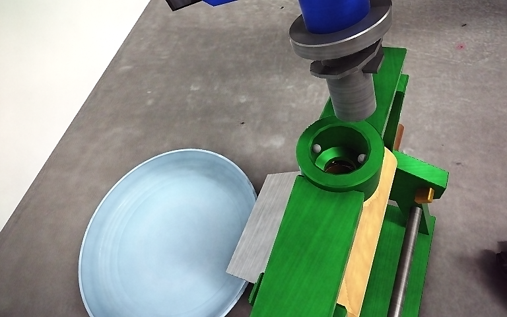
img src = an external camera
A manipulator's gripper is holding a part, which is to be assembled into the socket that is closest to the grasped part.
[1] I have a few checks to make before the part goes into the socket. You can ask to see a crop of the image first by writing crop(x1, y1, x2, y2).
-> crop(150, 0, 450, 300)
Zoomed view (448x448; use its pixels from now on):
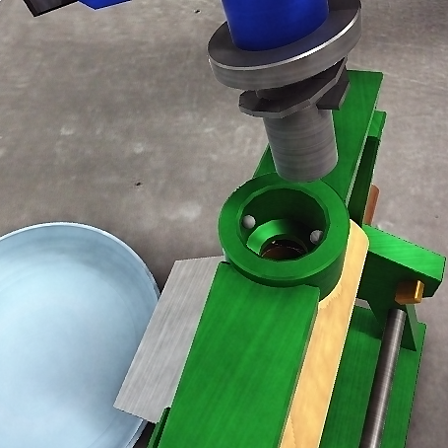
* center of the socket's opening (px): (281, 221)
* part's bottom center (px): (307, 167)
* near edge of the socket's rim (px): (281, 259)
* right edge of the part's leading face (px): (338, 162)
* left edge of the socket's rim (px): (238, 222)
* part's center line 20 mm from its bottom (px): (290, 81)
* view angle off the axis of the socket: 32°
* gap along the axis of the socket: 17 mm
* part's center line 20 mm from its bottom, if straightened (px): (308, 93)
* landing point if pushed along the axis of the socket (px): (306, 212)

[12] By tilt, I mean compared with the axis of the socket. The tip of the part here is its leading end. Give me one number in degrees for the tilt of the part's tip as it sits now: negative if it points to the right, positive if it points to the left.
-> -8°

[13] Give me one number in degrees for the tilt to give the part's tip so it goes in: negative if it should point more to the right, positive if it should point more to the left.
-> +8°

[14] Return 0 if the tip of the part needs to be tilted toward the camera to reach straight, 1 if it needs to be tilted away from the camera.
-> 1

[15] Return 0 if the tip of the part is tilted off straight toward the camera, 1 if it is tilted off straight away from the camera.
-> 0

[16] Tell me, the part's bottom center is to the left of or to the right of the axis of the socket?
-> right

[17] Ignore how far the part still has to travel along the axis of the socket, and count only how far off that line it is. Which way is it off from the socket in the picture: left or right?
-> Right

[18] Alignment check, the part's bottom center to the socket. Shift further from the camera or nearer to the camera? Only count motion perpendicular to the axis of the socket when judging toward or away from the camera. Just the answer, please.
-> nearer

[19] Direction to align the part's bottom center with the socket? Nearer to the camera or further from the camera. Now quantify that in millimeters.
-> 2 mm nearer
